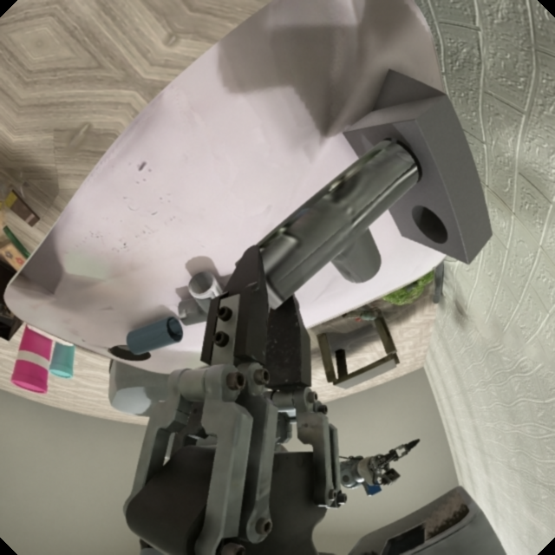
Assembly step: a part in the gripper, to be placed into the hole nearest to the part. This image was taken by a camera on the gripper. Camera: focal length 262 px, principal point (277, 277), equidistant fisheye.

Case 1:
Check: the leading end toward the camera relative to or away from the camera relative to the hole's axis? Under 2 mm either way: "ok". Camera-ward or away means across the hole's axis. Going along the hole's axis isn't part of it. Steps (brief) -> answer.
Leading end at (397, 163), hole at (400, 161)
Gap along the axis ≈ 4.8 mm
Pushed straight in, it lands at (402, 158)
Its miss has a component of 2.9 px toward the camera
Scale that way ≈ 0.89 px/mm
Offset = 2.9 / 0.89 = 3.3 mm
Answer: Toward
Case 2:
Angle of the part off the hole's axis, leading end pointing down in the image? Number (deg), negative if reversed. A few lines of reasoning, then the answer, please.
Leading end at (397, 163)
50 mm back along its center line: (337, 214)
If it were straight, that would be at (336, 215)
The difference has a component of 0.5 px up in the image
At about 1.92 px/mm, that's 0.5 / 1.92 = 0.3 mm
Its back end leans asin(0.3 / 50) = 0° that way
Answer: 0
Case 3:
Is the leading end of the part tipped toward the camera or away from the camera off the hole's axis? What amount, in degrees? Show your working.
If it were straight, the part would be seen about 57° from end-on
It's seen about 56° from end-on
Its back end leans 57 - 56 = 1° toward the camera, so its leading end points away from the camera
Answer: Away, 1°
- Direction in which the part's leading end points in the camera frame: [0.75, -0.66, -0.03]
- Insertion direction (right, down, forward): [0.75, -0.66, -0.06]
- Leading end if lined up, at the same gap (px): (395, 165)
